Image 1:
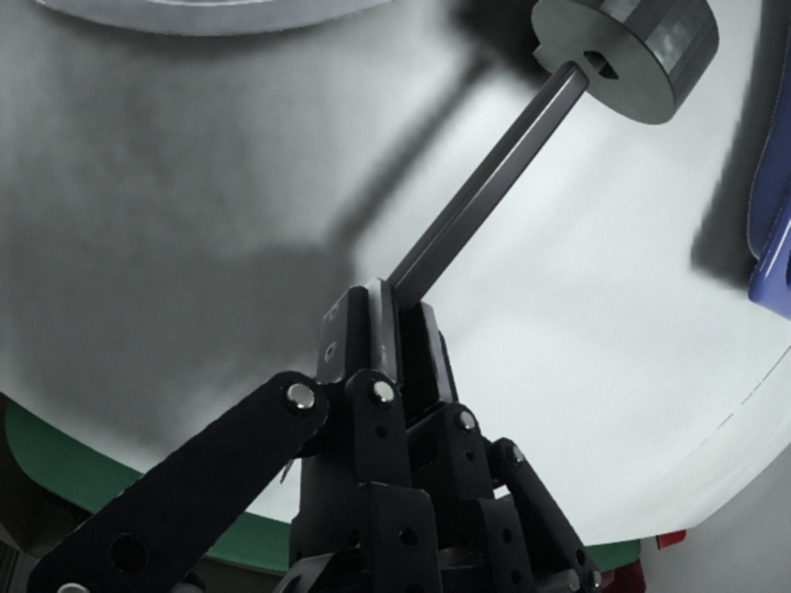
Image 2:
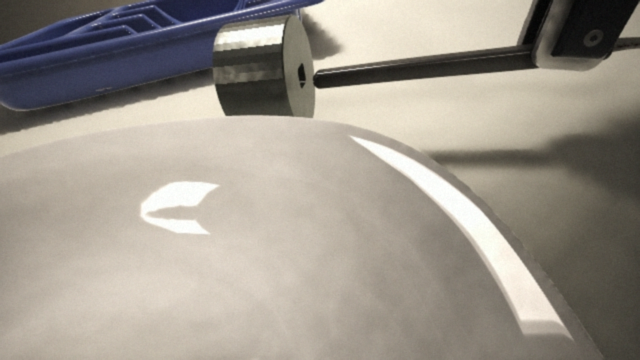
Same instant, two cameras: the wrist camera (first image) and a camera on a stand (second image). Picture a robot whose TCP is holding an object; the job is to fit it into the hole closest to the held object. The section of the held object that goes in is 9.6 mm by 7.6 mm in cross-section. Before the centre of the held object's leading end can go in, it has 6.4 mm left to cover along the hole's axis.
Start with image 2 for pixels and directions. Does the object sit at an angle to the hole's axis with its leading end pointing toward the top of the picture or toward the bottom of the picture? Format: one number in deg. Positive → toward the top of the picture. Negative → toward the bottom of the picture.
0
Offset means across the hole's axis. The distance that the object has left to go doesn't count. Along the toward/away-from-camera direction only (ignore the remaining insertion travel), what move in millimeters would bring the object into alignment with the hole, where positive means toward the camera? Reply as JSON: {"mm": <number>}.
{"mm": -3.4}
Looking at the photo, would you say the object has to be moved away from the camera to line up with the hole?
Yes
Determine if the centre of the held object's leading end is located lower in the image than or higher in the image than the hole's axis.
lower
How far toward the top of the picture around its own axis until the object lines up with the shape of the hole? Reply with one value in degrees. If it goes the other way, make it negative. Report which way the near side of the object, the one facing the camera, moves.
-6
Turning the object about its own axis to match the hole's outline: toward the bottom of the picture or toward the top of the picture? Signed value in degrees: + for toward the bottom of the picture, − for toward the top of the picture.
6
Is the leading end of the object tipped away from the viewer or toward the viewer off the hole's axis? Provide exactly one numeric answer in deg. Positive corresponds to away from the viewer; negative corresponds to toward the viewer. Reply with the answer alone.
-1
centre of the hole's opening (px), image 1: (600, 65)
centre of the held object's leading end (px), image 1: (579, 69)
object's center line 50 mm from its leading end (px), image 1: (477, 196)
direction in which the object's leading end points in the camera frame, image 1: [0.58, -0.73, -0.36]
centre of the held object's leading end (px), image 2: (313, 79)
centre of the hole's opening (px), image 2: (302, 75)
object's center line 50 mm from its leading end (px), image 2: (429, 68)
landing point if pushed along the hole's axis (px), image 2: (300, 81)
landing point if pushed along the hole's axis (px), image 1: (591, 55)
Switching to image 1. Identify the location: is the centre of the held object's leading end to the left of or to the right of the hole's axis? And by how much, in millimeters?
left, 3.9 mm
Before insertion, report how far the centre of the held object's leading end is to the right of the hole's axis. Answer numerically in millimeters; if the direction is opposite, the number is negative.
-3.9
